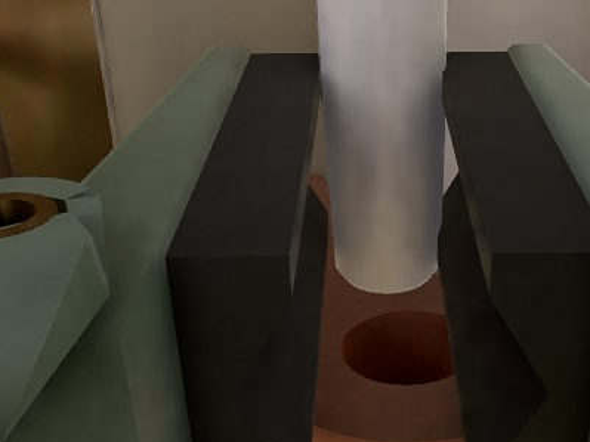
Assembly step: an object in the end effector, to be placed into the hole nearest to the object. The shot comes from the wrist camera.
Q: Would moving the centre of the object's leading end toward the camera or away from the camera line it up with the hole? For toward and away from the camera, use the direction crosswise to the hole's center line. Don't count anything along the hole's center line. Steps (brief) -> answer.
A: Leading end at (388, 272), hole at (408, 345)
Gap along the axis ≈ 12.0 mm
Pushed straight in, it lands at (390, 358)
Its miss has a component of 11.9 px toward the camera
Scale that way ≈ 4.4 px/mm
Offset = 11.9 / 4.4 = 2.7 mm
So: away
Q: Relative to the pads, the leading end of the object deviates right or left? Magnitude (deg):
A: right, 1°
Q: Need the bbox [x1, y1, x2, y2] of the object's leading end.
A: [336, 249, 439, 298]
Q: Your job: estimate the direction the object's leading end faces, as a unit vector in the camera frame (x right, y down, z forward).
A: [0.02, 0.84, 0.54]
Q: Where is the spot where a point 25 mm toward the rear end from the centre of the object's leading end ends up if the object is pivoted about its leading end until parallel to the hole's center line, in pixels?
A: (381, 55)
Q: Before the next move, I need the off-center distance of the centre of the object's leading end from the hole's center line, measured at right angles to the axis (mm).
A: 3.6 mm
